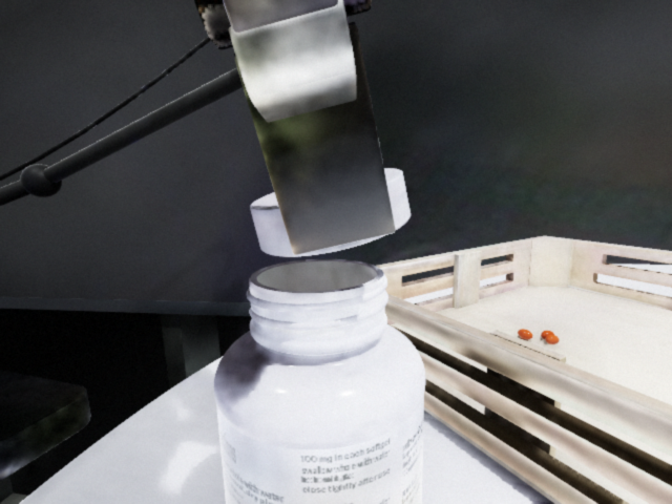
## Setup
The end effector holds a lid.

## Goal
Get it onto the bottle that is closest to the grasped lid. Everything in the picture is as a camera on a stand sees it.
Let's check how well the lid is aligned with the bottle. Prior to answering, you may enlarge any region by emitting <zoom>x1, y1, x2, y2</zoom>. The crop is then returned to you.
<zoom>130, 100, 430, 400</zoom>
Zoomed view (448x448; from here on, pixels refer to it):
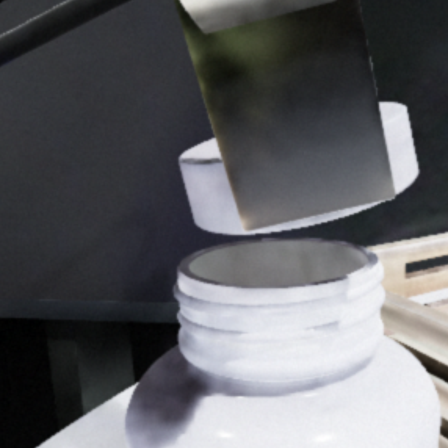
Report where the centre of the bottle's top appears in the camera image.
(279, 258)
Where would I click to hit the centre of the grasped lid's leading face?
(305, 191)
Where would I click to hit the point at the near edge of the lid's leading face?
(312, 225)
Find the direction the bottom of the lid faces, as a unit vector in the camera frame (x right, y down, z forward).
[0.22, 0.93, 0.31]
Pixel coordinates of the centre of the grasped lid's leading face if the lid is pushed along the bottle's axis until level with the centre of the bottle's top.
(306, 253)
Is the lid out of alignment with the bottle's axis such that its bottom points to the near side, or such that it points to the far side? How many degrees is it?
Far side, 6.9 deg
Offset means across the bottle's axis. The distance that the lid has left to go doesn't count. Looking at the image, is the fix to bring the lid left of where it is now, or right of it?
The fix is to bring it left.
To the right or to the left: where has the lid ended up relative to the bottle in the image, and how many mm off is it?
To the right, 5 mm
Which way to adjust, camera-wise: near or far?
Near.
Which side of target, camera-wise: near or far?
Far.
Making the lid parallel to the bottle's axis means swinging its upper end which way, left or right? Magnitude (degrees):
Right, 11.3 deg
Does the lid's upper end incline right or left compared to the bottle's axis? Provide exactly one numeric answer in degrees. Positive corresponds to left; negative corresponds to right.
11.3
